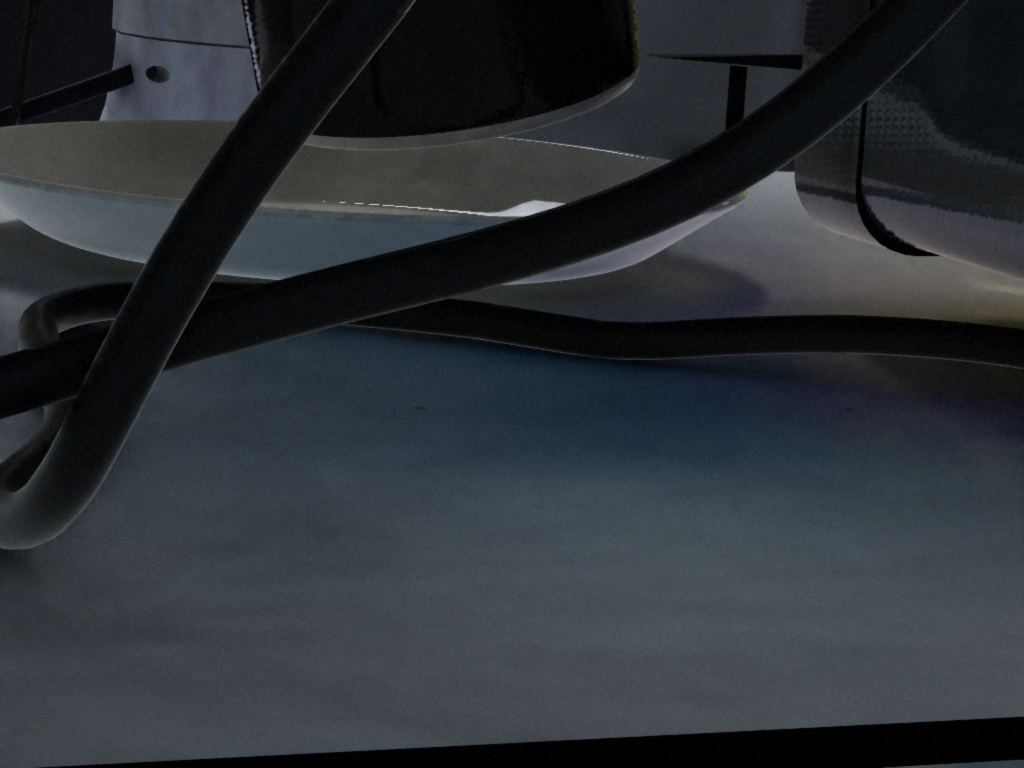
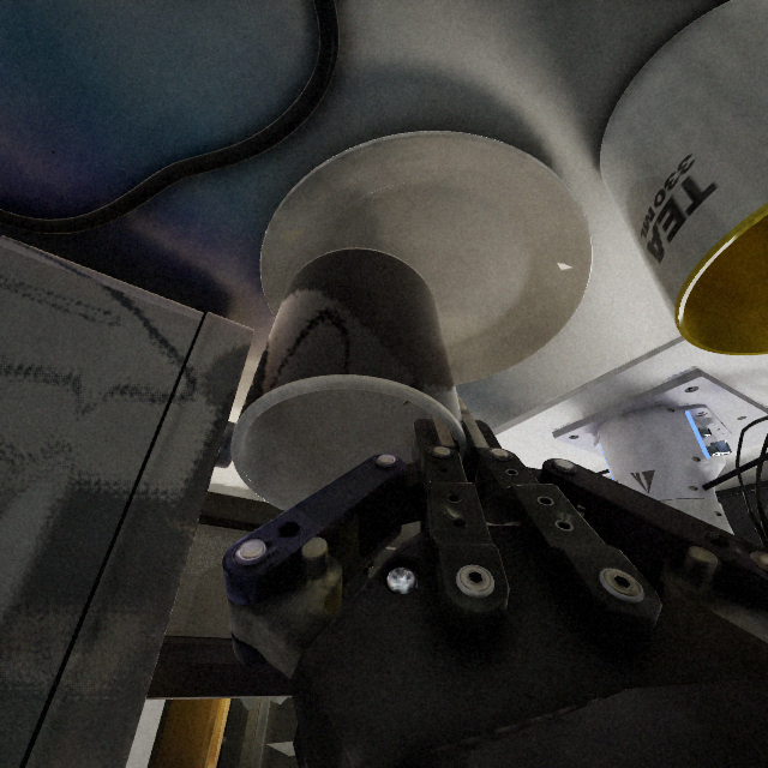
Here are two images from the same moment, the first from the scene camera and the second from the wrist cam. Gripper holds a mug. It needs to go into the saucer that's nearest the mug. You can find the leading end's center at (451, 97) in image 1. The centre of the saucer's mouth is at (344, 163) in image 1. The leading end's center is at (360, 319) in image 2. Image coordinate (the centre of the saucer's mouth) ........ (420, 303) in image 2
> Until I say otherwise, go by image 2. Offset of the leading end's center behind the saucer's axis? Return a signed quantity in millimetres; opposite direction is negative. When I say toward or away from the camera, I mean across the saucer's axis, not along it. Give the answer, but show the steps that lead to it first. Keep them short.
Image 2: leading end at (360, 319), saucer at (420, 303)
Image 1: leading end at (451, 97), saucer at (344, 163)
Let g be the gap along the axis, d the offset away from image 2's camera, and s the offset to the right in image 2
s ≈ -34.5 mm
In image 2 it looks 7.7 mm out along the axis: 0.7 g + 0.71 d + 0.07 s = 7.7
In image 1 it looks 16.1 mm out along the axis: 0.99 g + 0.08 d + 0.07 s = 16.1
Solving: g = 19.1 mm, d = -4.6 mm
=> -4.6

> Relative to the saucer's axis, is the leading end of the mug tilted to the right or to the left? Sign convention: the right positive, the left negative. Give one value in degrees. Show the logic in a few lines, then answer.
Leading end at (360, 319)
50 mm back along its center line: (357, 377)
If it were straight, that would be at (353, 394)
The difference has a component of 4.5 px to the right
At about 2.06 px/mm, that's 4.5 / 2.06 = 2.2 mm
Its back end leans asin(2.2 / 50) = 3° that way, so its leading end points to the left
=> -3

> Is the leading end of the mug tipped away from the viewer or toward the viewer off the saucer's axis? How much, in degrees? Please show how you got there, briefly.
If it were straight, the mug would be seen about 47° from end-on
It's seen about 33° from end-on
Its back end leans 47 - 33 = 14° toward the viewer, so its leading end points away from the viewer
=> Away, 14 degrees

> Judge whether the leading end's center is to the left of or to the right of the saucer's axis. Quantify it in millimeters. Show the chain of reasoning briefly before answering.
Leading end at (360, 319), saucer at (420, 303)
Gap along the axis ≈ 19.0 mm
Pushed straight in, it lands at (363, 296)
Its miss has a component of 57.6 px to the left
Scale that way ≈ 1.67 px/mm
Offset = 57.6 / 1.67 = 34.5 mm
=> Left, 34.5 mm
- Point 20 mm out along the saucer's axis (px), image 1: (348, 77)
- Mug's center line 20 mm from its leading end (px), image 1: (439, 10)
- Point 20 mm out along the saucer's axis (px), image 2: (421, 328)
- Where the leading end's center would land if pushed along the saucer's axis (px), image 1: (446, 180)
